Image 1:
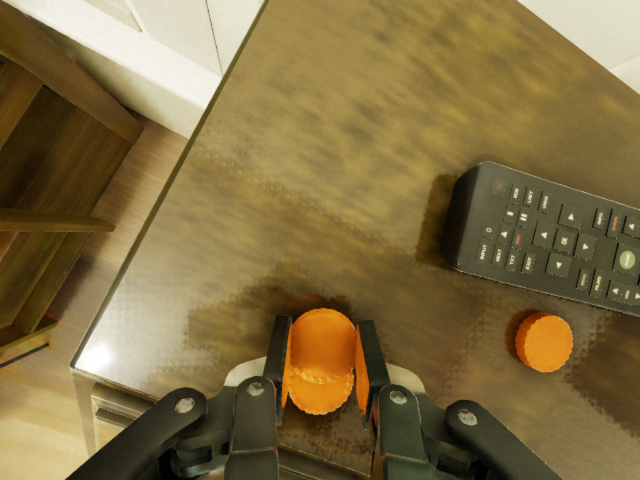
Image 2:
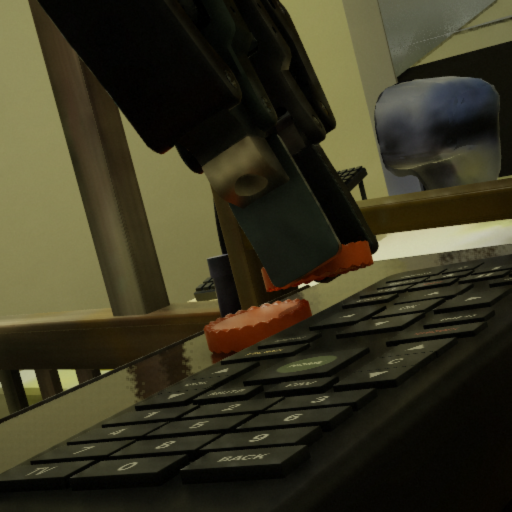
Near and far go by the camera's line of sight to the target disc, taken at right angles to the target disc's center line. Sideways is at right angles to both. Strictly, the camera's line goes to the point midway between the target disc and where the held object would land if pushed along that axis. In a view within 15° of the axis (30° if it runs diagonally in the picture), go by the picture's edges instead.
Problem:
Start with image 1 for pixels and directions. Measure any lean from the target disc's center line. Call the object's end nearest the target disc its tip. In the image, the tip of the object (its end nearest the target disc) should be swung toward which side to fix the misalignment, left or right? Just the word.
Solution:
left
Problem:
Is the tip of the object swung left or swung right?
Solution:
It's swung right.
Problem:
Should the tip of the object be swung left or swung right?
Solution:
It should be swung left.
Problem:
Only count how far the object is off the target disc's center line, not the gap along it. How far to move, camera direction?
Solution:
19.8 mm away from the camera.
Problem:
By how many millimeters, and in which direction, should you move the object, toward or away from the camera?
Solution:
19.8 mm away from the camera
